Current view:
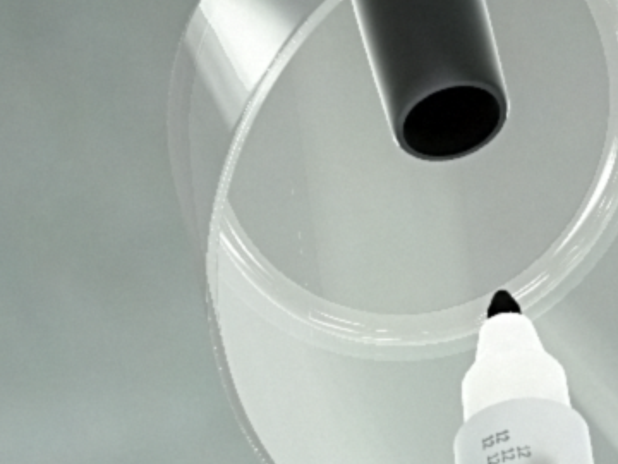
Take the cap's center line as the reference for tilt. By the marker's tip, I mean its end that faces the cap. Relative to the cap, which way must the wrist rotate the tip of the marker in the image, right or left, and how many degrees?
Left, 6 degrees
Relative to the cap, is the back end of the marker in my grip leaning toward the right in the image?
No
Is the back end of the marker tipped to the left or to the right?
left
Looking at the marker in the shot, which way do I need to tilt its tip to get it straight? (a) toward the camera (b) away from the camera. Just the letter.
a
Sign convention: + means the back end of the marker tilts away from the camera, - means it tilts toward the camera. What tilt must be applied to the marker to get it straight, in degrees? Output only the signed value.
+9
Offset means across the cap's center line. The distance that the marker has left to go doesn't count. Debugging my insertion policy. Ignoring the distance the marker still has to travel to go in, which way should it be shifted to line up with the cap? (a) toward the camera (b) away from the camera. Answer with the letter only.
b
